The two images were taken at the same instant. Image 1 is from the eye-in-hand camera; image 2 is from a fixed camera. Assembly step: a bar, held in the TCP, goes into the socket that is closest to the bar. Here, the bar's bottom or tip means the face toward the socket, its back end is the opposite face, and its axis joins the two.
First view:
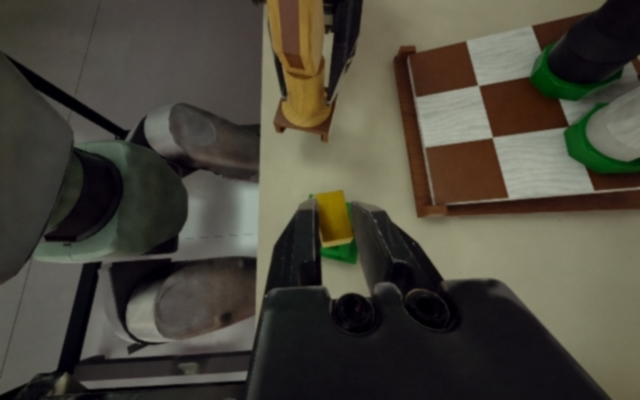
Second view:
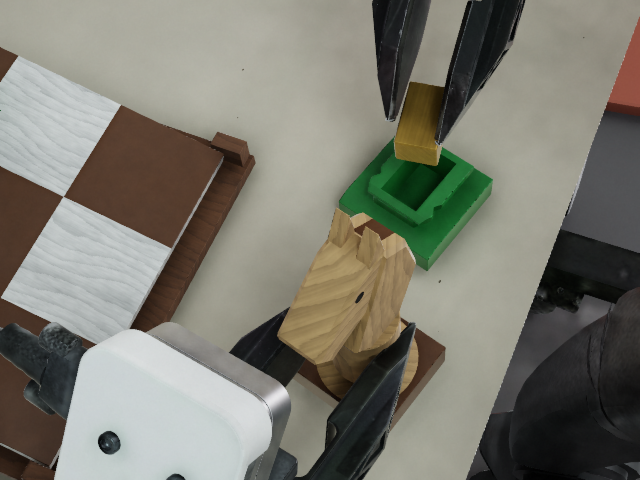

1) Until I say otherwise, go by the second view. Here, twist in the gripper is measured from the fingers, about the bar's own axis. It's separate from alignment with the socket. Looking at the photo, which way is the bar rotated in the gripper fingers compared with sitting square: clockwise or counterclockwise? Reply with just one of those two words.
counterclockwise
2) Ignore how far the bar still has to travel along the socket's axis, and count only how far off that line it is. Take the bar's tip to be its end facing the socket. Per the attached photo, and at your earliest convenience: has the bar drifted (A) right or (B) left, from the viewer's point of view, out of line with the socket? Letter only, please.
A
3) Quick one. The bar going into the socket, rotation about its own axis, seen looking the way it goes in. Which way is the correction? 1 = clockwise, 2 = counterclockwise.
1
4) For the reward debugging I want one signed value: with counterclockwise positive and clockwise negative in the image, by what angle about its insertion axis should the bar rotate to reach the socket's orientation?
-23°
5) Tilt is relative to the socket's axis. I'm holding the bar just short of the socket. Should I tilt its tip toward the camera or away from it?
Toward the camera.
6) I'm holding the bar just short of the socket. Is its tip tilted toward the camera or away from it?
Away from the camera.
